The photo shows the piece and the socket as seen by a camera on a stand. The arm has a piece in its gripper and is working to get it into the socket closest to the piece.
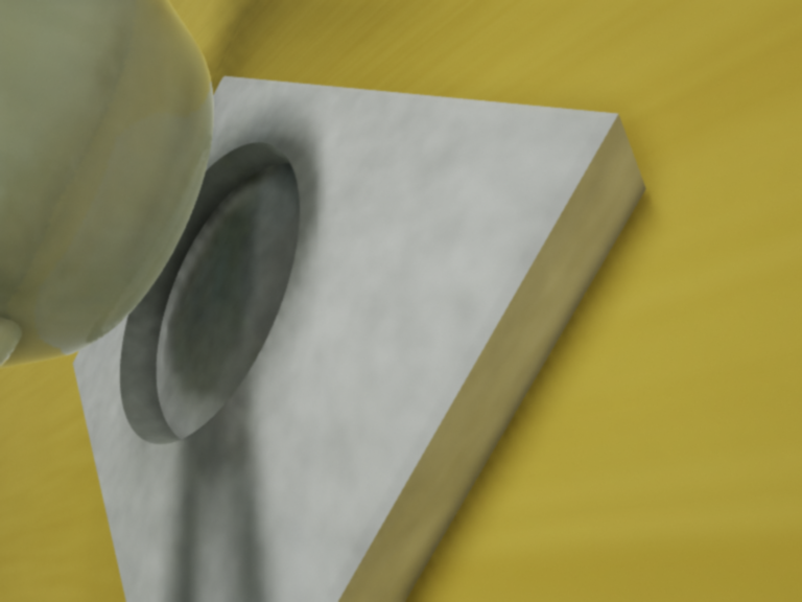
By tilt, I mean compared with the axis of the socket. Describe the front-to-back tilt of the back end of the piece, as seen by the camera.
Leaning toward the camera

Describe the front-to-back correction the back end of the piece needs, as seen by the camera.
Leaning away from the camera

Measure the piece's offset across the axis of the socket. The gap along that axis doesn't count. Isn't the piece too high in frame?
Yes

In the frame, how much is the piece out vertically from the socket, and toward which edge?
12.8 mm, toward the top edge
